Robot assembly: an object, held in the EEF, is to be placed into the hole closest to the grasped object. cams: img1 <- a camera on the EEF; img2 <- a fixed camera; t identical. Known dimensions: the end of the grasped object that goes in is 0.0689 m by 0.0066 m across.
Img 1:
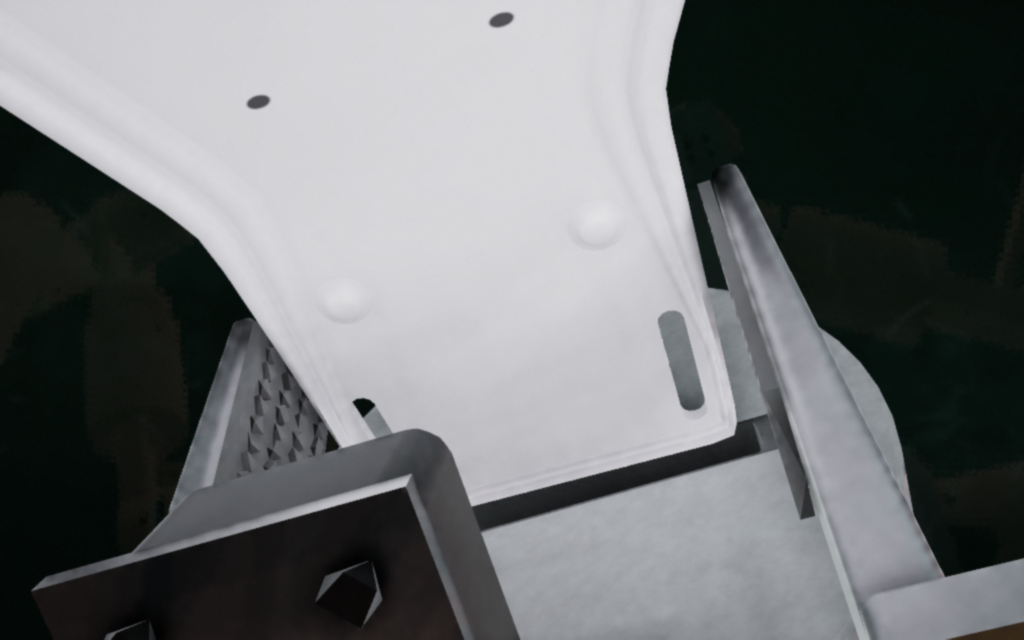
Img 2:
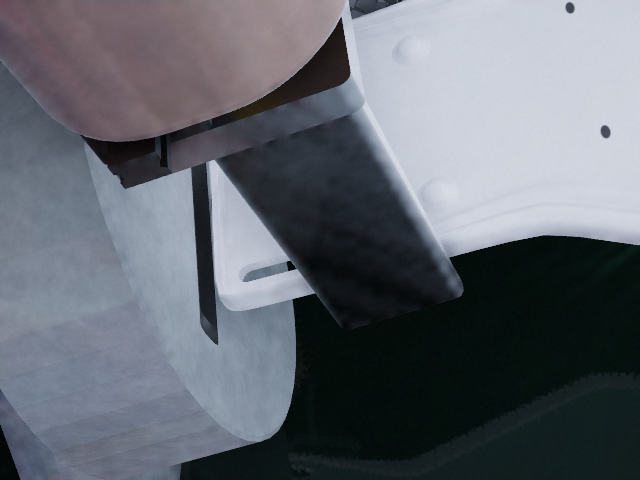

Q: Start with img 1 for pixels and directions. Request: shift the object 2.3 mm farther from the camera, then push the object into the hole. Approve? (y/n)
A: No. That move goes the wrong way. Shift the object 2.3 mm closer to the camera. Then guide it straight in.
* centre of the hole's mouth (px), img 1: (571, 488)
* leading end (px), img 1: (561, 472)
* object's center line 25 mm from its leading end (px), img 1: (518, 375)
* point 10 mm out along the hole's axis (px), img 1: (555, 451)
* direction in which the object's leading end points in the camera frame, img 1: [0.32, 0.74, 0.59]
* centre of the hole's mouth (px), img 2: (200, 189)
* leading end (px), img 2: (214, 187)
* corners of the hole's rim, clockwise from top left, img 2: (185, 62), (199, 83), (216, 330), (200, 312)
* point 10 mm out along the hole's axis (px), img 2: (241, 175)
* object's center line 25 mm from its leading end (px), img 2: (317, 155)
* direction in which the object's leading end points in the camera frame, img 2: [-0.93, 0.28, 0.24]
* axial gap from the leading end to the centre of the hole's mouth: 2.5 mm
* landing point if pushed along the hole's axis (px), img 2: (204, 190)
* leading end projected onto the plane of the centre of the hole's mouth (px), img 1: (565, 481)

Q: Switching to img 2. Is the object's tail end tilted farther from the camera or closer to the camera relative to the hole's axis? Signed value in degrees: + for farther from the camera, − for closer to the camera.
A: 0

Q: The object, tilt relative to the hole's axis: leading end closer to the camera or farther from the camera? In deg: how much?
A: 0°
